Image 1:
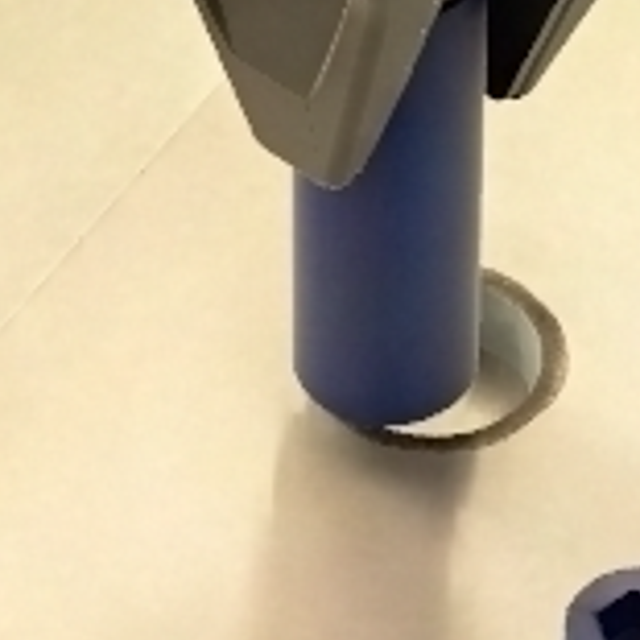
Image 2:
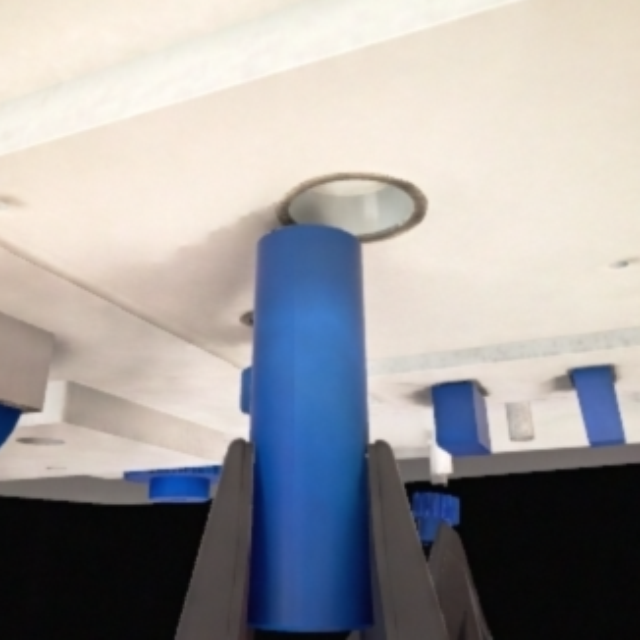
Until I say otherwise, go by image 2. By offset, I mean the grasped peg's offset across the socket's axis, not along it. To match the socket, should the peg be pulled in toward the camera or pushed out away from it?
Pulled in
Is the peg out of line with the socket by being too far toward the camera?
No
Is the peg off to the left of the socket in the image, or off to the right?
It's off to the left.
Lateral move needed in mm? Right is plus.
6 mm
